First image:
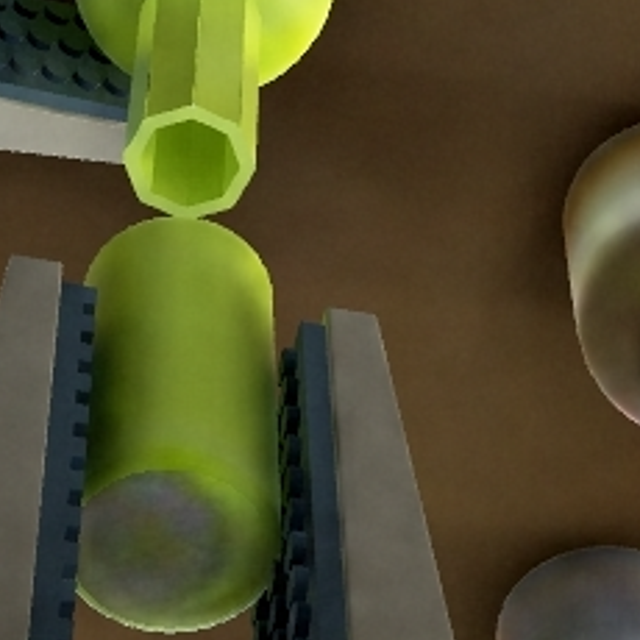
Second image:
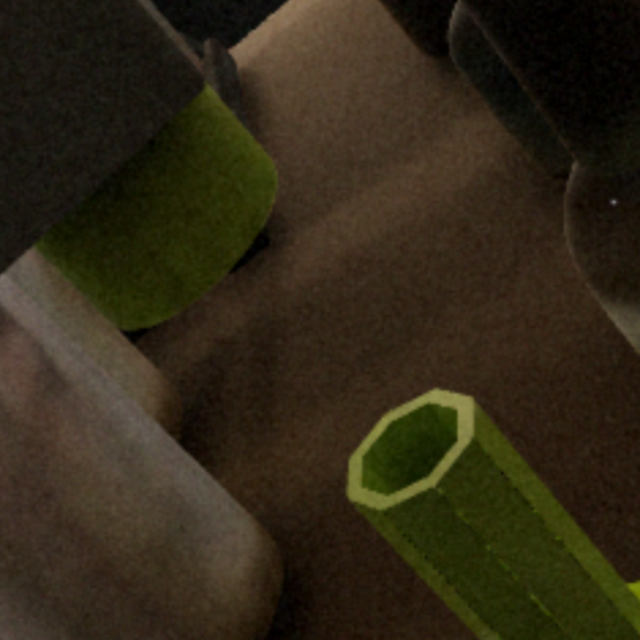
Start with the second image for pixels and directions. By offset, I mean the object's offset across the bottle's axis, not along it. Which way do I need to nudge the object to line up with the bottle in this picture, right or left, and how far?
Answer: Right, 1.8 mm
